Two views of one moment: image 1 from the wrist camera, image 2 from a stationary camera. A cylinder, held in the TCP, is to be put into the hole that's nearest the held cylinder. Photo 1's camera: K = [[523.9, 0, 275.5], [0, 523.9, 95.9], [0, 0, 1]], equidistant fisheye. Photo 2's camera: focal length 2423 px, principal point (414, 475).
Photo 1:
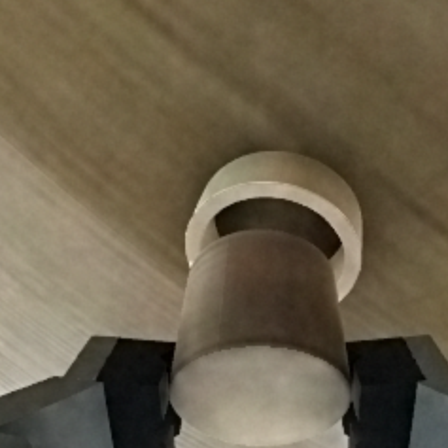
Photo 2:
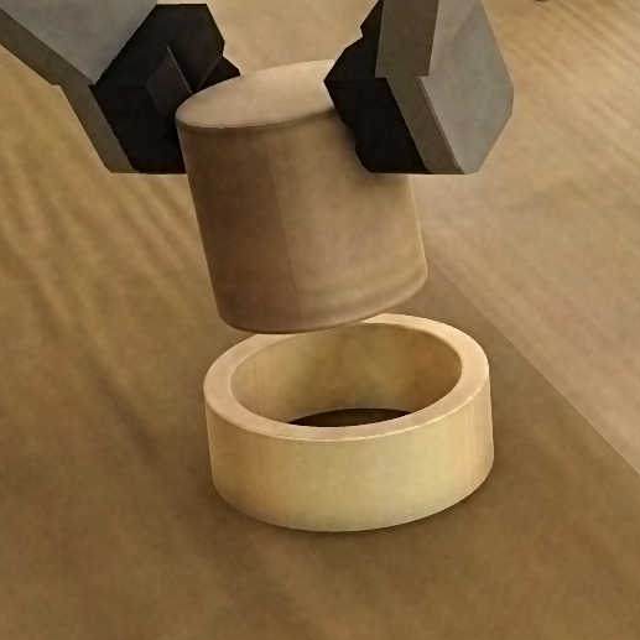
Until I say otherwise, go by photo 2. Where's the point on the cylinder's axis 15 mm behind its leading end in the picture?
(302, 191)

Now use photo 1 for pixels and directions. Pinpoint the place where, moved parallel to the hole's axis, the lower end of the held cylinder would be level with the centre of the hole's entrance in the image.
(271, 244)

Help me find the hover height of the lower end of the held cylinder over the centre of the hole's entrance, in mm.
13.8

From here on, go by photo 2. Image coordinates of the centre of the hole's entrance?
(346, 373)

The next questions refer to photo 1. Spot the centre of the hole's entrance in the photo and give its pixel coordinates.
(271, 259)

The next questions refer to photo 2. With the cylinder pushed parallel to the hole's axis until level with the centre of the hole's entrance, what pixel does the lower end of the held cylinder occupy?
(331, 386)

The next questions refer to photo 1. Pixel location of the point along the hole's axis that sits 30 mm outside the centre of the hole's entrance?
(249, 359)

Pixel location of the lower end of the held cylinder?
(261, 285)

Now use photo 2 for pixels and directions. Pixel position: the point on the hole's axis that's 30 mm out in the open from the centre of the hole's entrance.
(329, 173)

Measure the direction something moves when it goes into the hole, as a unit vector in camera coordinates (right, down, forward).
[0.06, 0.88, 0.48]

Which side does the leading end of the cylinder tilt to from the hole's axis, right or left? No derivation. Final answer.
right

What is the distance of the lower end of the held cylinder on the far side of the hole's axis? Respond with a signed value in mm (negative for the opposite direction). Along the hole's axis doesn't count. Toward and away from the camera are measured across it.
-3.6

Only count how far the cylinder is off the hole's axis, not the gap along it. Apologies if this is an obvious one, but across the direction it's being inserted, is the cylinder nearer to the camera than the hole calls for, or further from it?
nearer

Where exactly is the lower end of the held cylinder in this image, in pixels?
(323, 295)

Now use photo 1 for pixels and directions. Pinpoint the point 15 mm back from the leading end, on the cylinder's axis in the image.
(261, 340)

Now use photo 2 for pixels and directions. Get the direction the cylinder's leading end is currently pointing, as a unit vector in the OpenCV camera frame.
[0.17, 0.90, 0.40]

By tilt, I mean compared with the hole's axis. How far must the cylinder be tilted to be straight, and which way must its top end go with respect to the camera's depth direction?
5.1 degrees, top end toward the camera

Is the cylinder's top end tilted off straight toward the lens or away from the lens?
Away from the lens, 5.1 degrees.
